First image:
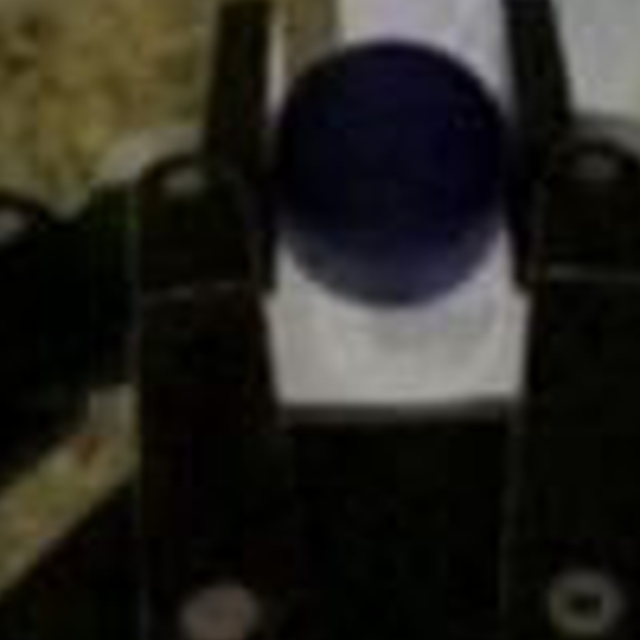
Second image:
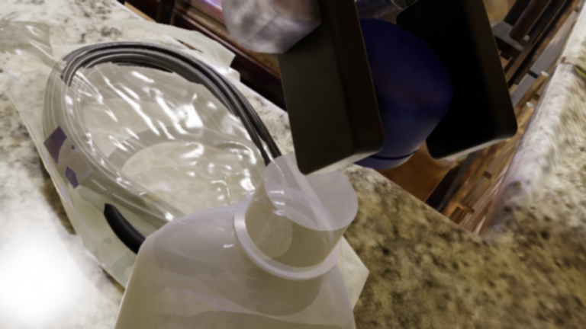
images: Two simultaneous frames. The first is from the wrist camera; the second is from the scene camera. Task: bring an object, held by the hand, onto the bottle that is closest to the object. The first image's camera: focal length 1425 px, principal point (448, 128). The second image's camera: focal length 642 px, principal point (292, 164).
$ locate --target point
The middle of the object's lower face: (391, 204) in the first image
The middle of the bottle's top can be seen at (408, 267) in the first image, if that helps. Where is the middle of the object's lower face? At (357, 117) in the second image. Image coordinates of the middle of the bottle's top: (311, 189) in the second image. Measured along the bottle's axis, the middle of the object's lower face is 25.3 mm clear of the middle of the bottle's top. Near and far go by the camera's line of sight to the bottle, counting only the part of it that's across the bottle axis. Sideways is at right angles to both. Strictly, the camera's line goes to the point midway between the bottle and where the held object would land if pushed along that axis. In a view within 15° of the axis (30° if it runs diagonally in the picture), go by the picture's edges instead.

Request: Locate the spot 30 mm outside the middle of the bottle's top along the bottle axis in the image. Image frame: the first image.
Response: (407, 189)
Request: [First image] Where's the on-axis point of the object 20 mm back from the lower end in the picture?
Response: (387, 130)
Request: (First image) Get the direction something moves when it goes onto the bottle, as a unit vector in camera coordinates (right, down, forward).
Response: [-0.02, 0.43, 0.90]
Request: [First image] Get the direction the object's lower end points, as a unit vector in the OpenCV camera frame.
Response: [-0.01, 0.50, 0.87]
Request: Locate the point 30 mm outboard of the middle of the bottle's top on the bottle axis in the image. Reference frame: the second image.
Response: (357, 103)
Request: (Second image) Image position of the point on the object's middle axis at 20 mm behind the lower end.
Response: (398, 54)
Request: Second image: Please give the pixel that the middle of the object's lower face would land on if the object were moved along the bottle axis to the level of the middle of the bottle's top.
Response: (318, 188)
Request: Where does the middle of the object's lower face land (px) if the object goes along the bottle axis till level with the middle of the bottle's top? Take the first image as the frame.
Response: (394, 268)
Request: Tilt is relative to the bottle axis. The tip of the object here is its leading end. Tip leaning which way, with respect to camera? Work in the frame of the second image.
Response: Away from the camera.
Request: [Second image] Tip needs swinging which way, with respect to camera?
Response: Toward the camera.
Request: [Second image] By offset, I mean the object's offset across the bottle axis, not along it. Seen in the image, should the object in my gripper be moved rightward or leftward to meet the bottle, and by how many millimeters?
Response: Leftward, 1.4 mm
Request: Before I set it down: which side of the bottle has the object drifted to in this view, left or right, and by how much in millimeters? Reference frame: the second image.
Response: Right, 1.4 millimeters
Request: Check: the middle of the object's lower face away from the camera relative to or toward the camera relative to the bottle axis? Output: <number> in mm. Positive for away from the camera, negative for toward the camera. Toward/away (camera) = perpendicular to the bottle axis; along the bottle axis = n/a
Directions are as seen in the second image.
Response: 1.7
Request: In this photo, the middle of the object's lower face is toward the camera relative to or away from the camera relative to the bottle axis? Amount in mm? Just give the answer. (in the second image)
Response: away, 1.7 mm
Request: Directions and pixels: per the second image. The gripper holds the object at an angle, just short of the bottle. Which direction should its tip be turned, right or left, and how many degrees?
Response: Right, 3 degrees
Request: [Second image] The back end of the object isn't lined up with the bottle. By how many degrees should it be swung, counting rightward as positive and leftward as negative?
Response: -3°
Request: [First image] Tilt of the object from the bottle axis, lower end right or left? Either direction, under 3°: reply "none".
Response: none
